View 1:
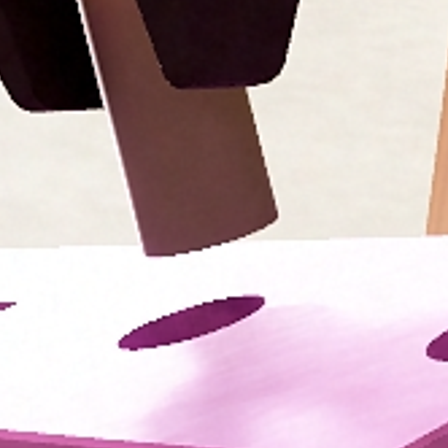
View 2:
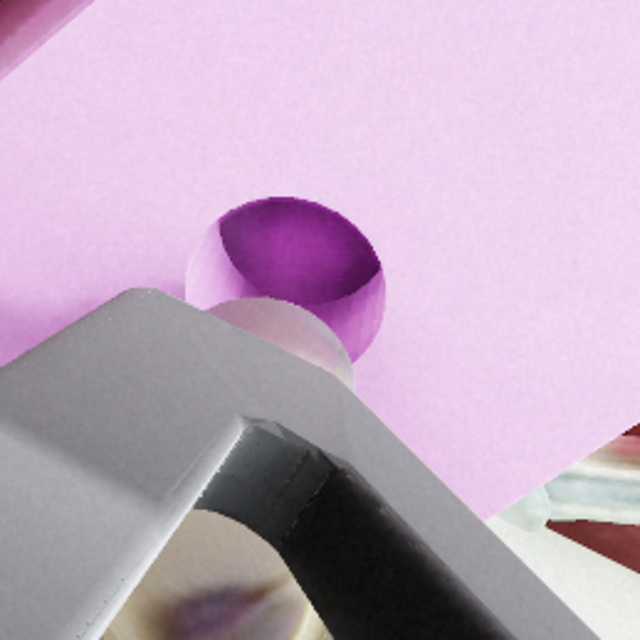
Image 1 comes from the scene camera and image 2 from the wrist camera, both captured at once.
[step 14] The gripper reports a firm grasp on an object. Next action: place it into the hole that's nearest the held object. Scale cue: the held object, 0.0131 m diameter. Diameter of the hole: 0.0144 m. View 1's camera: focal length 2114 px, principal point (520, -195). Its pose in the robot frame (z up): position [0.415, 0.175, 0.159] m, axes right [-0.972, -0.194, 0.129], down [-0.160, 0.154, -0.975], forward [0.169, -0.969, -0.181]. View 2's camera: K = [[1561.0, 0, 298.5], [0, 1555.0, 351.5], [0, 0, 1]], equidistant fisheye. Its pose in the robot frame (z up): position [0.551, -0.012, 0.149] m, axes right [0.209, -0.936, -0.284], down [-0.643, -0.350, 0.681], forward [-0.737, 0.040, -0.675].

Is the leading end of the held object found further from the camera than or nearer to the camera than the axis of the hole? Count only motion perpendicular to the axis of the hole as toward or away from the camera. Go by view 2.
Further
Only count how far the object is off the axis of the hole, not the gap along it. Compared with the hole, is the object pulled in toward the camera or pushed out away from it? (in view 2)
Pushed out
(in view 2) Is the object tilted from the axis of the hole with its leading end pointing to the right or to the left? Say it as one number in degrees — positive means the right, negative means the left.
-1
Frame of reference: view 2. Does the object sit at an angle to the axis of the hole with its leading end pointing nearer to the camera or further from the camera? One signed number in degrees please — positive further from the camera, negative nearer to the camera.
0
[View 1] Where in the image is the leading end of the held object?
(211, 236)
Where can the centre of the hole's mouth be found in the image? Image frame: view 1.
(192, 321)
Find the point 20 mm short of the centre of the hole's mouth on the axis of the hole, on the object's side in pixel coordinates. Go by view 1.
(137, 118)
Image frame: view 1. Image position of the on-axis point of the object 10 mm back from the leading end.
(185, 133)
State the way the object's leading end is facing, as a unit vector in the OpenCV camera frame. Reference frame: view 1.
[0.25, 0.97, 0.00]
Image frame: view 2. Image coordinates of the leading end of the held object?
(259, 385)
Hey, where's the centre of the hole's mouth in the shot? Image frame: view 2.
(285, 293)
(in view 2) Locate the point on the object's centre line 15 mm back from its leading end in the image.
(233, 491)
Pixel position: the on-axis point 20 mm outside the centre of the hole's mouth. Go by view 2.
(249, 412)
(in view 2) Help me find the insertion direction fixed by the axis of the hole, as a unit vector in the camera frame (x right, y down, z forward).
[0.10, -0.39, 0.91]
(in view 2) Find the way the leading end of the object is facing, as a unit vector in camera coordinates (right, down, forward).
[0.08, -0.40, 0.91]
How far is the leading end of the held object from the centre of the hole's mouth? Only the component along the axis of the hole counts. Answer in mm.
7.5 mm
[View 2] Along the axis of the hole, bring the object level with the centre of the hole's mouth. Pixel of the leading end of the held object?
(271, 342)
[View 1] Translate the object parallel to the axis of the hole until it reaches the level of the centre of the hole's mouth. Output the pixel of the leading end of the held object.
(231, 312)
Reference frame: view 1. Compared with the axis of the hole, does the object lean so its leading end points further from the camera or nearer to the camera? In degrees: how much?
Nearer, 1°
